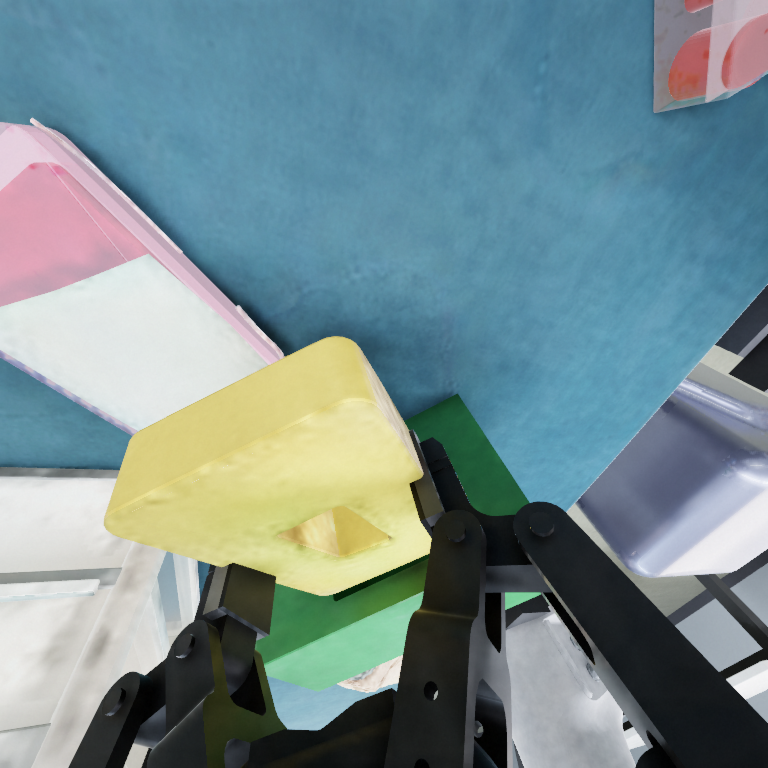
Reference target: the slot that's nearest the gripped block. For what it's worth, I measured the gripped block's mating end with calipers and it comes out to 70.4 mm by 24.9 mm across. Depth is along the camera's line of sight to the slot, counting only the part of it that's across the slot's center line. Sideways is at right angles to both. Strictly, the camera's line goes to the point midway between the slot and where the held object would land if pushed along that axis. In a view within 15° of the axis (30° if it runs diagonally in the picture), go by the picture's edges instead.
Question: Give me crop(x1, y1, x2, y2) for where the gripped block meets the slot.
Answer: crop(200, 290, 590, 680)
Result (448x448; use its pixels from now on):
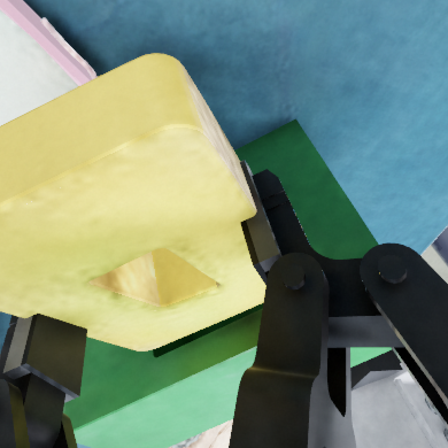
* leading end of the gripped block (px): (217, 288)
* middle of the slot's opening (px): (222, 293)
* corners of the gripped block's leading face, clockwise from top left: (147, 288), (273, 230), (298, 289), (156, 350)
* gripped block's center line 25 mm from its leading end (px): (192, 271)
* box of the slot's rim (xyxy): [149, 233, 309, 359]
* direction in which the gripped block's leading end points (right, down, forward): [0.37, 0.59, 0.72]
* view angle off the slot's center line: 34°
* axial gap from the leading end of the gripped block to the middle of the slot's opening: 1.01 cm
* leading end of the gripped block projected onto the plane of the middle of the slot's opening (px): (227, 298)
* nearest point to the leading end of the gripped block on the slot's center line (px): (212, 283)
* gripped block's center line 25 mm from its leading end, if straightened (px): (188, 259)
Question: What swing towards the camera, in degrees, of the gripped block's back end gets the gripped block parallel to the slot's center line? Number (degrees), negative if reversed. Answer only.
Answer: -10
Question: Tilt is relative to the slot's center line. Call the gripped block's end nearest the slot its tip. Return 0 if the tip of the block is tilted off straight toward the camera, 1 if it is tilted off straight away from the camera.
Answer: 1
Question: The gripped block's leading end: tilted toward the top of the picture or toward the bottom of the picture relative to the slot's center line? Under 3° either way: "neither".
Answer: up
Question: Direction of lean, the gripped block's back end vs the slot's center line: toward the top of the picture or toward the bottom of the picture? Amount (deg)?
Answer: 4° down
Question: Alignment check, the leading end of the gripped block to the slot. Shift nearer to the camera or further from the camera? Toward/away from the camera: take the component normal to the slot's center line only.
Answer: further
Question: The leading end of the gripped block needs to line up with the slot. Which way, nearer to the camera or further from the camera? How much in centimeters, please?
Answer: 0.33 cm further
